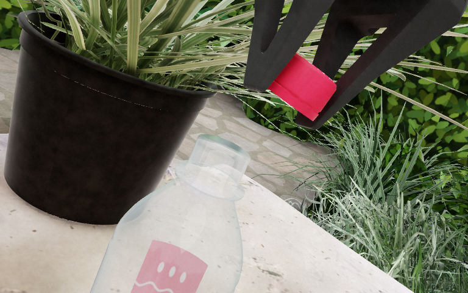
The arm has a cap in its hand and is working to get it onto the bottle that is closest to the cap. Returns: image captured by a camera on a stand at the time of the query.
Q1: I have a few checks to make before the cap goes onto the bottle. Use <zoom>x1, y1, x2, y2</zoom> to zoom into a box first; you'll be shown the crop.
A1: <zoom>150, 20, 350, 220</zoom>
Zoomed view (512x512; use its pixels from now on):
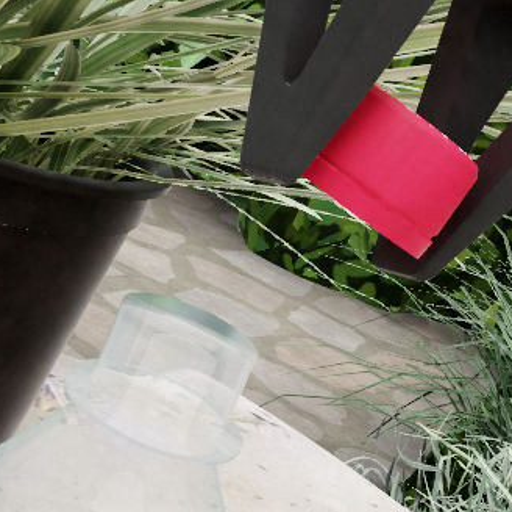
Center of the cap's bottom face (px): (341, 202)
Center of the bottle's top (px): (190, 326)
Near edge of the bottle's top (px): (178, 346)
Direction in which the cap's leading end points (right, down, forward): [-0.58, 0.80, 0.16]
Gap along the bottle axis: 29 mm
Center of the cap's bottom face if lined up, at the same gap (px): (258, 172)
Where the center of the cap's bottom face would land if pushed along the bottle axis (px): (273, 351)
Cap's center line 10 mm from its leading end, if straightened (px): (367, 148)

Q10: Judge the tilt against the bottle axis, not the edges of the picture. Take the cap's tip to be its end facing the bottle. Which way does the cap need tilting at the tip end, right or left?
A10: Right

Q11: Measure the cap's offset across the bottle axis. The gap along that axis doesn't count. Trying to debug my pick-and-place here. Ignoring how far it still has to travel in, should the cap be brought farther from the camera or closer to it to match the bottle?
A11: Closer

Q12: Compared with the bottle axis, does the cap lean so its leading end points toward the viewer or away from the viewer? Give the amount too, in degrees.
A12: 8 degrees toward

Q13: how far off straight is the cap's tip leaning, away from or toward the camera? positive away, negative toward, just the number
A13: -8°
